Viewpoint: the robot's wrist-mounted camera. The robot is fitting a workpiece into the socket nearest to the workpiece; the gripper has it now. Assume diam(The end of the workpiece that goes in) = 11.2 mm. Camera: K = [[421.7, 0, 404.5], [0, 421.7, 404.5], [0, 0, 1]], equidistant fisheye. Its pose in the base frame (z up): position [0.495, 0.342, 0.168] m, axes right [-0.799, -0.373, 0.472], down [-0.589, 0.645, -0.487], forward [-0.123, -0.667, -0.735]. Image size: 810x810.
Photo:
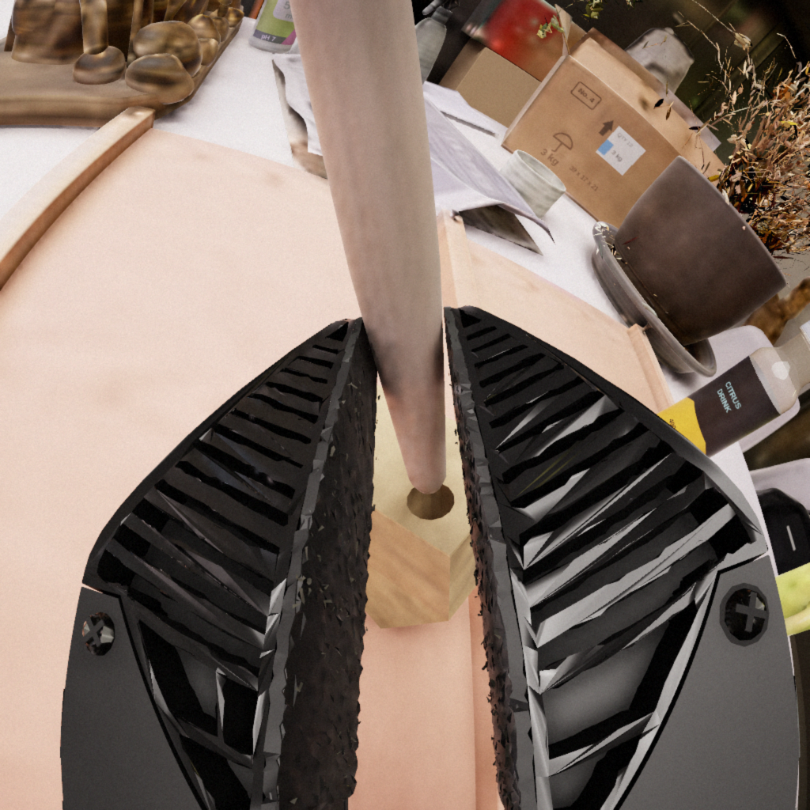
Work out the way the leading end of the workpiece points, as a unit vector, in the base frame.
[-0.57, -0.13, -0.81]
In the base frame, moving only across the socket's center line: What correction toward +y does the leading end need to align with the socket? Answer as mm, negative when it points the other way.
0.1
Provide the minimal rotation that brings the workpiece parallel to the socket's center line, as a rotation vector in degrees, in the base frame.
[7, 1, -5]
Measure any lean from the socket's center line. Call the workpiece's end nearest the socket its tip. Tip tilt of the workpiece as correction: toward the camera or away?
As correction, the tip should be tilted 8.7° toward the camera.
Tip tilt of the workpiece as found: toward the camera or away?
As found, the tip is tilted 8.7° away from the camera.
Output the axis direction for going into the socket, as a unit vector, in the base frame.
[-0.59, 0.03, -0.81]
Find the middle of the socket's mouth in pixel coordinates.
(430, 500)
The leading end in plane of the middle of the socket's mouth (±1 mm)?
No
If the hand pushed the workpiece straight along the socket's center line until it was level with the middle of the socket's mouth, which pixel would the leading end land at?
(429, 499)
